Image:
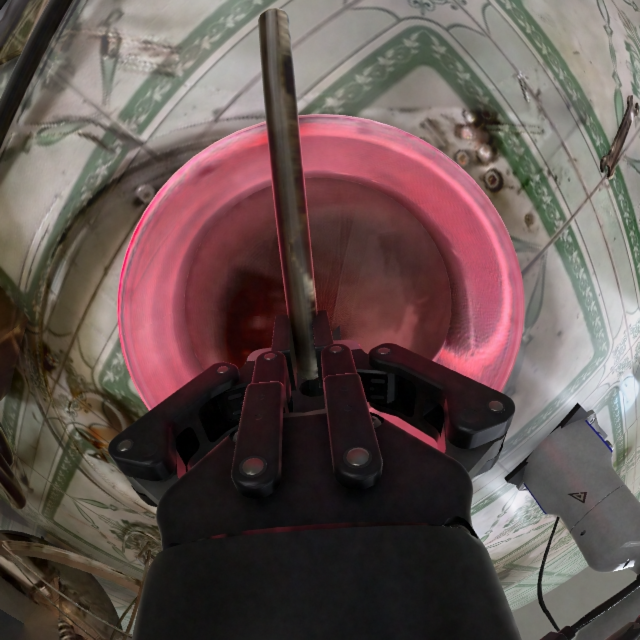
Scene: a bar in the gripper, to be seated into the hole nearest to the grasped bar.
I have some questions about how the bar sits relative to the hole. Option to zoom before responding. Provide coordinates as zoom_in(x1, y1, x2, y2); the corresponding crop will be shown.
zoom_in(230, 280, 380, 430)
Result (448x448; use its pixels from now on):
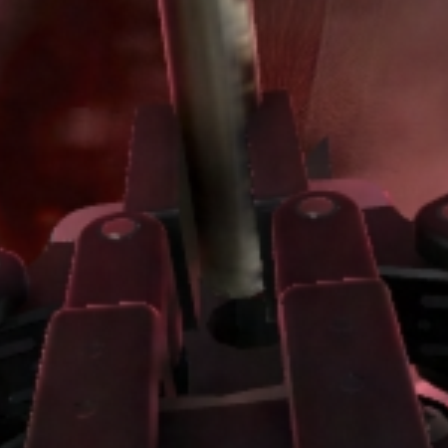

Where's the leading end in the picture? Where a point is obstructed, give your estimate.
[239, 290]

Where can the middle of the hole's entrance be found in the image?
[251, 321]

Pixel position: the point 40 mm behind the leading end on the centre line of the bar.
[215, 87]

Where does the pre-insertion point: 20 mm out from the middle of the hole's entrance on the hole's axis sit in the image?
[244, 230]

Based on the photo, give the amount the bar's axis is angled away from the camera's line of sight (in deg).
58°

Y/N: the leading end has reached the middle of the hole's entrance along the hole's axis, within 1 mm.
No

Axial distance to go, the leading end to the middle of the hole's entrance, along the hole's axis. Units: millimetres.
6.2 mm

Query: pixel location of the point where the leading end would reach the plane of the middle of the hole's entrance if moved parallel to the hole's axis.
[242, 317]

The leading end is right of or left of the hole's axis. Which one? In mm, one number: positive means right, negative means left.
-1.8

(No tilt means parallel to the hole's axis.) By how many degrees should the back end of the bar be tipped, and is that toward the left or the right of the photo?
2°, toward the right.

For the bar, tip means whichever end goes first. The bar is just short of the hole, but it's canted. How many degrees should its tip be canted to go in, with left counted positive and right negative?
+2°
